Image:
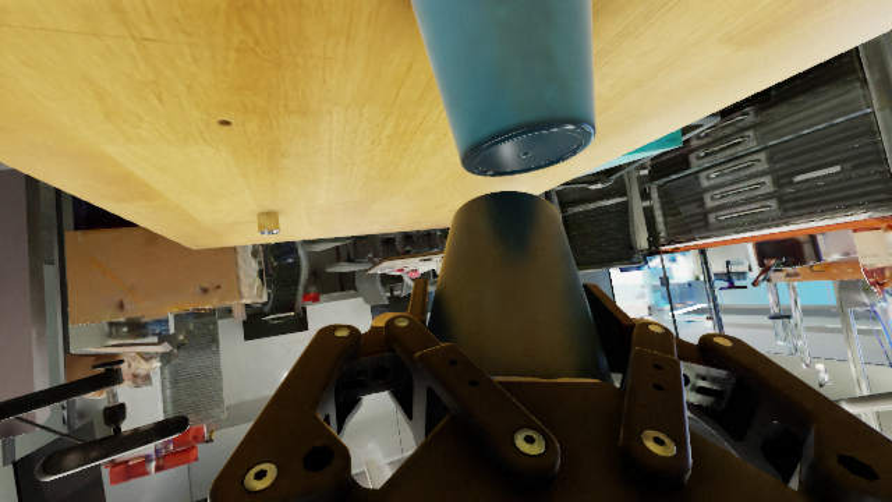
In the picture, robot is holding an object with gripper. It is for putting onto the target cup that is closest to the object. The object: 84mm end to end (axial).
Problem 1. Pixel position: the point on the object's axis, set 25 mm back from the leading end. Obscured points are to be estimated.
[505, 266]
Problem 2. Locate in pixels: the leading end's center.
[504, 223]
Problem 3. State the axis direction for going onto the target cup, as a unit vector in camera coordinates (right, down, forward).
[-0.15, -0.99, 0.09]
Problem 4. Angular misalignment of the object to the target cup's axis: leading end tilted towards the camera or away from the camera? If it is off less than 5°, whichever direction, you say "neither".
Away
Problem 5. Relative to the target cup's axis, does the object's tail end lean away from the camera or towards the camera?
Towards
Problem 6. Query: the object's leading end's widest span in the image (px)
108
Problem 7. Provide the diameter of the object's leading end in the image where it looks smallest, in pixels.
61
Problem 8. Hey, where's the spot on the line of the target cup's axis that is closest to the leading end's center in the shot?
[535, 206]
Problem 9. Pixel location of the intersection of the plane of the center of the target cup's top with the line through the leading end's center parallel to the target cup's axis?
[497, 183]
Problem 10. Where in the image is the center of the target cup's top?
[526, 156]
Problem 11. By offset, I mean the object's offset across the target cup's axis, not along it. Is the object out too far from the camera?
Yes
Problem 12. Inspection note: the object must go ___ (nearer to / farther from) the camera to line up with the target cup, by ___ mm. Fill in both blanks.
Nearer to, 33.6 mm
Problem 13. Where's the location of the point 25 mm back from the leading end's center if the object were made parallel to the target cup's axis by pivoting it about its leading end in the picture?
[512, 271]
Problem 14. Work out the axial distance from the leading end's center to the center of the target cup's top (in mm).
21.4
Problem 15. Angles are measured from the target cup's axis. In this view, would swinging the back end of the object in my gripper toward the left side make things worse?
Yes
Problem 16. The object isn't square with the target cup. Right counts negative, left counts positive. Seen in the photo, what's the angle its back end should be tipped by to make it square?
-5.0°
